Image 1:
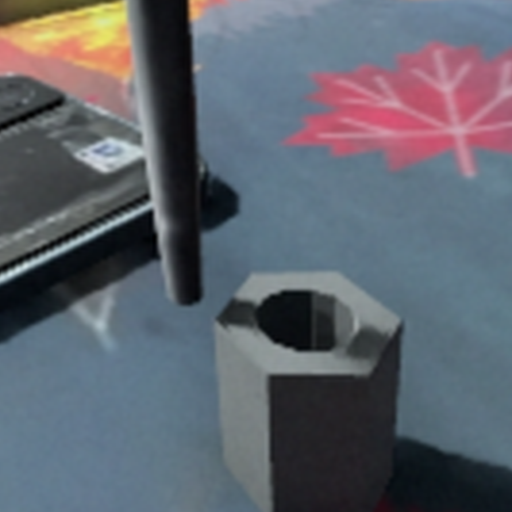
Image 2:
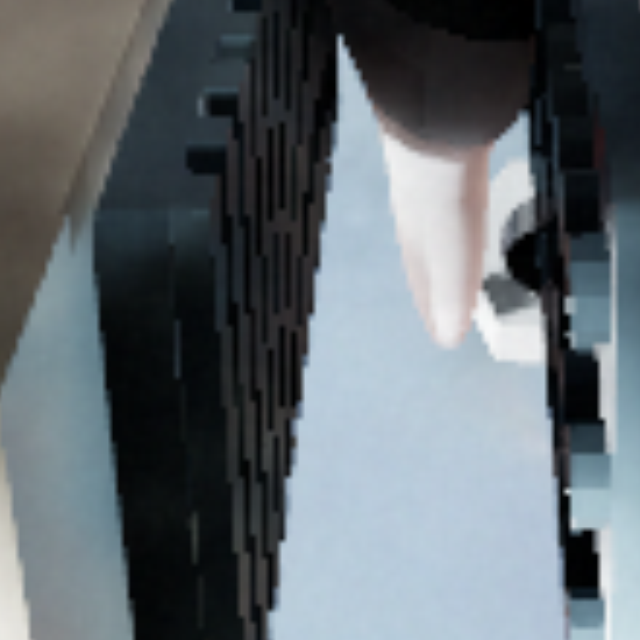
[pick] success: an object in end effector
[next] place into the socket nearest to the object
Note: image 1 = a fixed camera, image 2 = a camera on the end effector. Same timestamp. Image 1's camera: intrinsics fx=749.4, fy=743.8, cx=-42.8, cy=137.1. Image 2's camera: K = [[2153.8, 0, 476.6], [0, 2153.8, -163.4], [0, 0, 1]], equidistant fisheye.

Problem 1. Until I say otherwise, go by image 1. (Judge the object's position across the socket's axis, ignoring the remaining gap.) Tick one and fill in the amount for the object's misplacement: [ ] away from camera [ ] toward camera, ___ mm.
Away from camera, 2.7 mm
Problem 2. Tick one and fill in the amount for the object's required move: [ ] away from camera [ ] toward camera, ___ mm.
Toward camera, 2.7 mm
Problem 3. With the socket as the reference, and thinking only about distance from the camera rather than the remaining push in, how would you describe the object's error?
Further from the camera than the target
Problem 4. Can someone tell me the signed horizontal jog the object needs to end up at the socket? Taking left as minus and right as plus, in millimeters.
+11.3 mm
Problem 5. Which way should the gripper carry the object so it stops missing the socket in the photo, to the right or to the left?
It should carry it to the right.
